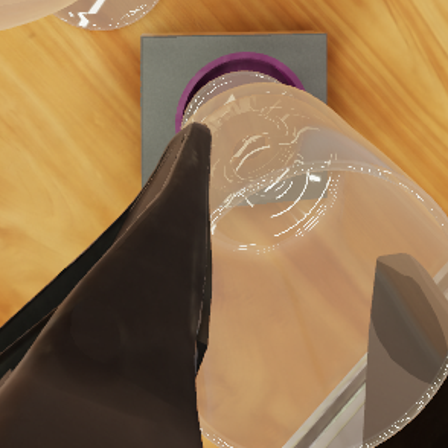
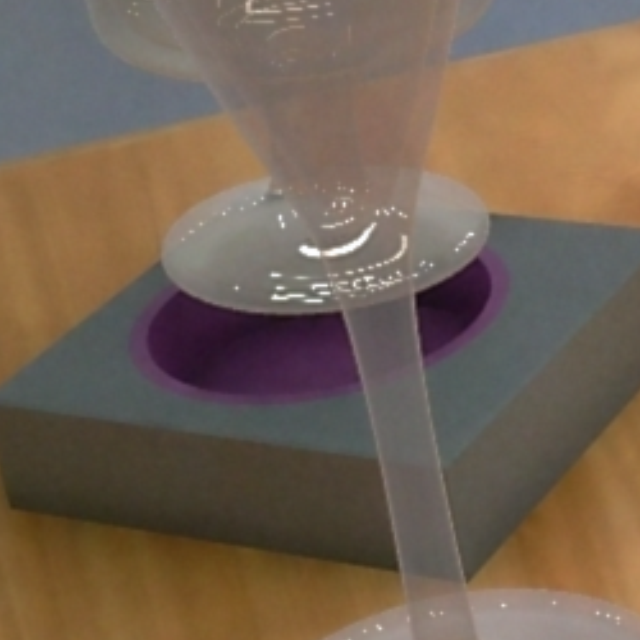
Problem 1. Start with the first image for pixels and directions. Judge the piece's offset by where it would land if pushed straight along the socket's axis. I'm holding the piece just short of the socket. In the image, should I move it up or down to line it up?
up
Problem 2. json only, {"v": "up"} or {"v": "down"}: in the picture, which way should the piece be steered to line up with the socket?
{"v": "up"}
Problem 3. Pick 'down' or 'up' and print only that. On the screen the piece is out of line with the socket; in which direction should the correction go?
up
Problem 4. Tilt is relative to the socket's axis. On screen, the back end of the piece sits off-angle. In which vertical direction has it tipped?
Down
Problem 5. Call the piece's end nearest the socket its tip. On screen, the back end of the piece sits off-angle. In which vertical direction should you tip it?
Up
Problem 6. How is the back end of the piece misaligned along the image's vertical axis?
Tilted down
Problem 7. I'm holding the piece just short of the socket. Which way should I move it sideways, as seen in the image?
Right.
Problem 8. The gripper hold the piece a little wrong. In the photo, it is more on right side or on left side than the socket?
Left side
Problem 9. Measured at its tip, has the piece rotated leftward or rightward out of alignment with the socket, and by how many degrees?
Rightward, 2.1°
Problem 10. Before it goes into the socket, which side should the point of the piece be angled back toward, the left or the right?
It should be angled back toward the left.
